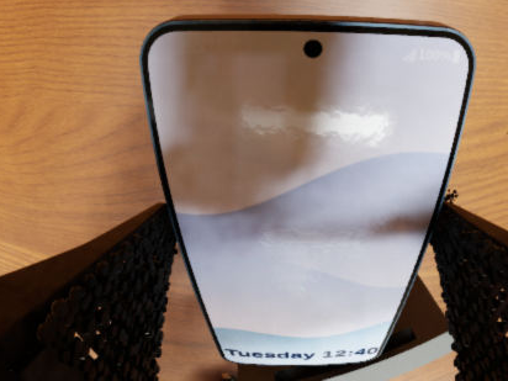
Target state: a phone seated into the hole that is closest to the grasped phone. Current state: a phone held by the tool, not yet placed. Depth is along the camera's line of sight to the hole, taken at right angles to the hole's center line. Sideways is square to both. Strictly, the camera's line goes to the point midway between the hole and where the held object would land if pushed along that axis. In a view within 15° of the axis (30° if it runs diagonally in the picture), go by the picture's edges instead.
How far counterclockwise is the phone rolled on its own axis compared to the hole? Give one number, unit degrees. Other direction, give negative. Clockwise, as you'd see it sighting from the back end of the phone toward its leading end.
-7
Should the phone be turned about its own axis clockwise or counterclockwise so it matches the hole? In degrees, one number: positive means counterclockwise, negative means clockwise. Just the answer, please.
7
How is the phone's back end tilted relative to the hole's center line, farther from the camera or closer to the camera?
closer
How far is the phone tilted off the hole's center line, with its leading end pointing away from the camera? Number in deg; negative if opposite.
19
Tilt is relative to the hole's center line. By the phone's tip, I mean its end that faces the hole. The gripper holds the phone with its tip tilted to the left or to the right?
The tip is tilted to the left.
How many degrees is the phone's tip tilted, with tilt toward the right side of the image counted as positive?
-15°
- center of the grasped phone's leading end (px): x=300, y=359
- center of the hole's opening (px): x=343, y=359
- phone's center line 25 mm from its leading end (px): x=301, y=340
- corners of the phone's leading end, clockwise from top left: x=233, y=350, x=366, y=349, x=368, y=362, x=232, y=363
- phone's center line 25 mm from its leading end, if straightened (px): x=280, y=333
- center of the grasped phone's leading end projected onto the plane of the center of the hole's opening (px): x=311, y=372
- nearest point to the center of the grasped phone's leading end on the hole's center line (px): x=334, y=346
